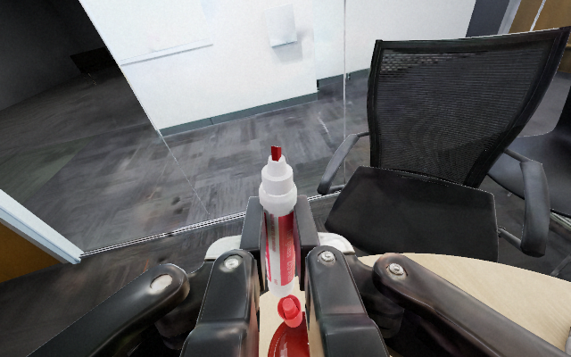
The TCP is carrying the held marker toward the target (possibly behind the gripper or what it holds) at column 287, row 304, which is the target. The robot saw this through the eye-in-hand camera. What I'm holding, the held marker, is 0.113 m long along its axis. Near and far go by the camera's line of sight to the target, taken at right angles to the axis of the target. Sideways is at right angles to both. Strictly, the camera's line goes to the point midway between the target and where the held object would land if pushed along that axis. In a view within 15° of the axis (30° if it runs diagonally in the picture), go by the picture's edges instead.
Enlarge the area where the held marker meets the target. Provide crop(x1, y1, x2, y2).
crop(220, 257, 320, 357)
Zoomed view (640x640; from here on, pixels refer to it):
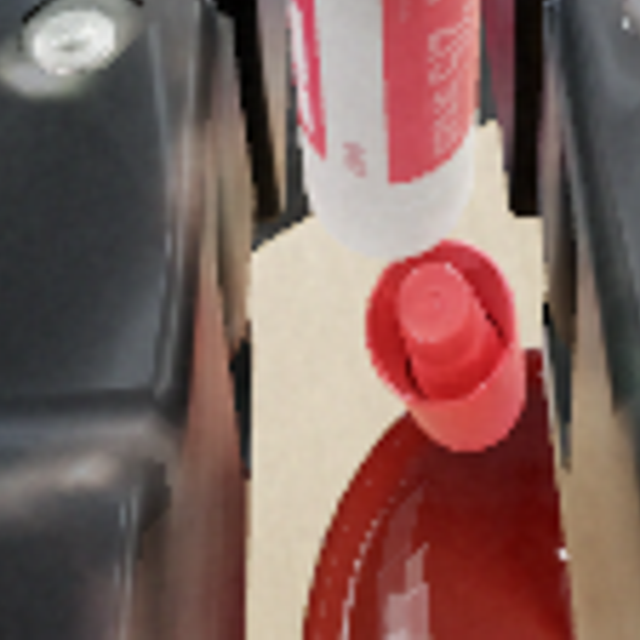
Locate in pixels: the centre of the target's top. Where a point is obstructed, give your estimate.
(432, 301)
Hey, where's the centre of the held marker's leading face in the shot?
(389, 176)
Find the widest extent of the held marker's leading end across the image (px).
169 px
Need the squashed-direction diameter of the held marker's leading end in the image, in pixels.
165 px
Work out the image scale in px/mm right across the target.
8.7
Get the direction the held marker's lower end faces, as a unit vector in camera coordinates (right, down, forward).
[0.01, 0.77, 0.64]
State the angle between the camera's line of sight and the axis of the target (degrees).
23°
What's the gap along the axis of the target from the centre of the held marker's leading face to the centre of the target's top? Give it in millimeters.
25.5 mm
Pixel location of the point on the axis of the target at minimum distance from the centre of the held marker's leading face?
(391, 204)
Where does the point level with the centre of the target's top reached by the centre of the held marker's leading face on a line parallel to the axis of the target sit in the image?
(430, 274)
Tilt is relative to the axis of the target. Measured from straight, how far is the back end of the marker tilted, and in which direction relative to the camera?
4°, toward the camera
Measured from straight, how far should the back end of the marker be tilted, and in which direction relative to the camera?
4°, away from the camera
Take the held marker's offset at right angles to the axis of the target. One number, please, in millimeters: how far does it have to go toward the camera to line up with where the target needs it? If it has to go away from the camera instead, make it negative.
+2.8 mm
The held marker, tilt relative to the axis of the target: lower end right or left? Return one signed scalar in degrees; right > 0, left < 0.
-9
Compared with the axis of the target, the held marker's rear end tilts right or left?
Right
